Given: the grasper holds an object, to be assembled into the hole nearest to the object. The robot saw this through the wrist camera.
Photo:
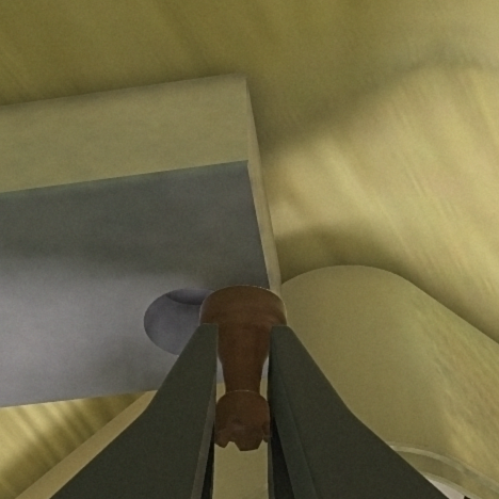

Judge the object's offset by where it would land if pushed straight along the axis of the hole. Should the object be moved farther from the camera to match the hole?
Yes

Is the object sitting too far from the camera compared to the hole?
No

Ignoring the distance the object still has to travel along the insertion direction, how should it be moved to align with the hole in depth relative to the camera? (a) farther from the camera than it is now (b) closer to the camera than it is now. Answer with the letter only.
a

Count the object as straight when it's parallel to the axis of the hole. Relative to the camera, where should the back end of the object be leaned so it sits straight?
Toward the camera

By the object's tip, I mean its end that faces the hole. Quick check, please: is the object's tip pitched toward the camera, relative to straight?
Yes

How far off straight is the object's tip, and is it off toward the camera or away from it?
9°, toward the camera

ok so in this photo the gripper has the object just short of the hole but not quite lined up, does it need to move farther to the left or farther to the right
farther to the left

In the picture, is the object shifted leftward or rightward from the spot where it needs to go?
It's shifted rightward.
